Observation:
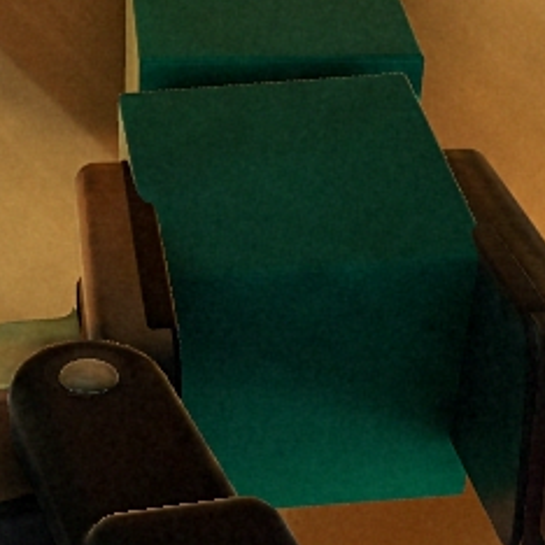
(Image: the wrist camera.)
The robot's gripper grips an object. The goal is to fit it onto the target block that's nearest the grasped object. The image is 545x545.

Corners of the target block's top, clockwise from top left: [140, 58], [427, 57], [401, 287], [134, 287]

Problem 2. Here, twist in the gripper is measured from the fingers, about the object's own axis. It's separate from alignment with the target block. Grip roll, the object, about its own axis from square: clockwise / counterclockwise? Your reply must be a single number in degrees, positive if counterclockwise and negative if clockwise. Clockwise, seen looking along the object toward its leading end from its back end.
2.1

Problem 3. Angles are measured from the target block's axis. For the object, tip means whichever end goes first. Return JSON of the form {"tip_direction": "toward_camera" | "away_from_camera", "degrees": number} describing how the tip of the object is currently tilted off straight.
{"tip_direction": "toward_camera", "degrees": 3.4}

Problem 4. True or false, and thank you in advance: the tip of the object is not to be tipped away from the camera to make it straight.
False
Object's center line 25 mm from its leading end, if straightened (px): [289, 353]
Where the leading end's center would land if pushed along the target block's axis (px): [254, 177]
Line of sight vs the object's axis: 38.8 deg
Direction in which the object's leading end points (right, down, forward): [-0.04, -0.49, 0.87]

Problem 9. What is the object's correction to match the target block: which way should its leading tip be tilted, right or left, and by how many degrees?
Right, 3.5 degrees

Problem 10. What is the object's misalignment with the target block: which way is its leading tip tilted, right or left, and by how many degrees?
Left, 3.5 degrees
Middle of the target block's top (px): [275, 176]

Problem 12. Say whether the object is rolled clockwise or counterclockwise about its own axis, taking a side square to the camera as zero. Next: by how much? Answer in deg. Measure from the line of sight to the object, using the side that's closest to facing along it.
Clockwise, 14.6 deg

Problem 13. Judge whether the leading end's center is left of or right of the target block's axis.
Left

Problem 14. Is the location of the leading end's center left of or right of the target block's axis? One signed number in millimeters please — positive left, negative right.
2.1
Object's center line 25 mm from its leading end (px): [308, 361]
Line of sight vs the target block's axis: 34.8 deg
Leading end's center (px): [258, 196]

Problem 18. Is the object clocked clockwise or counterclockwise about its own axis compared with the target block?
Counterclockwise

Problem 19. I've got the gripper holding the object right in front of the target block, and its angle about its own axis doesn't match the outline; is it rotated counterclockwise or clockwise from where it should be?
It's rotated 2.1° counterclockwise from where it should be.
